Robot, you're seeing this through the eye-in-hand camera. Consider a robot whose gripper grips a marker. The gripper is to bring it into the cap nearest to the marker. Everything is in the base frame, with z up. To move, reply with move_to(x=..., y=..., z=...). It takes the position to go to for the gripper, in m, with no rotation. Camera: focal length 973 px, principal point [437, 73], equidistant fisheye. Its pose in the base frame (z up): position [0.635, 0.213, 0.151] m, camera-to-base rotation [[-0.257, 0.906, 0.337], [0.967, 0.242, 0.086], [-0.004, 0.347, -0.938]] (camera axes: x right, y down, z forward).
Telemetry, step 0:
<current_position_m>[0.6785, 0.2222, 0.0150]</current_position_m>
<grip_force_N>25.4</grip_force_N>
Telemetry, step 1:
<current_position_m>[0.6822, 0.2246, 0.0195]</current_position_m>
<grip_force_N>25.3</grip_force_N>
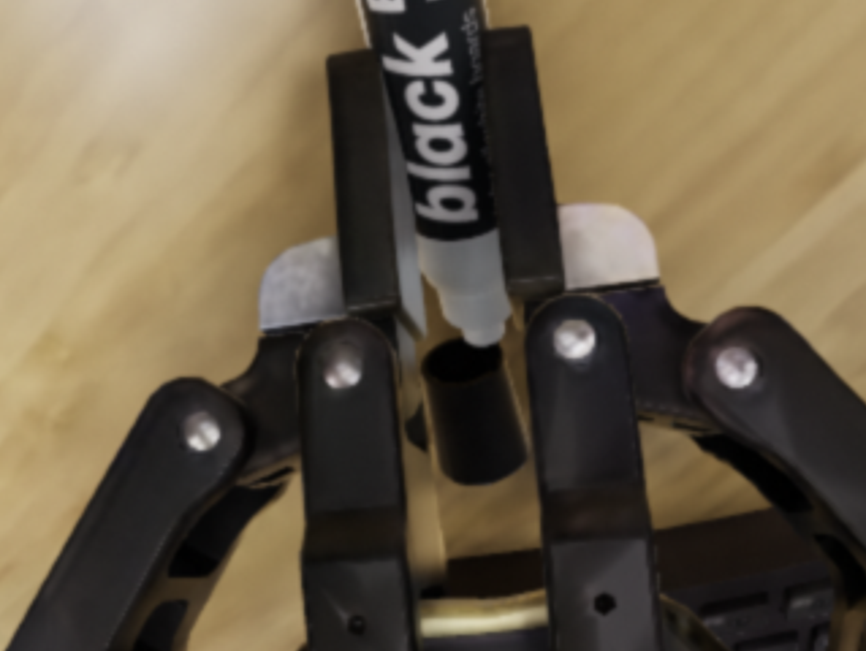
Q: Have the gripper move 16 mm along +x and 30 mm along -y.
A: move_to(x=0.6982, y=0.1946, z=0.0195)
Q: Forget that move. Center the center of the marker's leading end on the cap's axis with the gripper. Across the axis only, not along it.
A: move_to(x=0.6847, y=0.2194, z=0.0105)
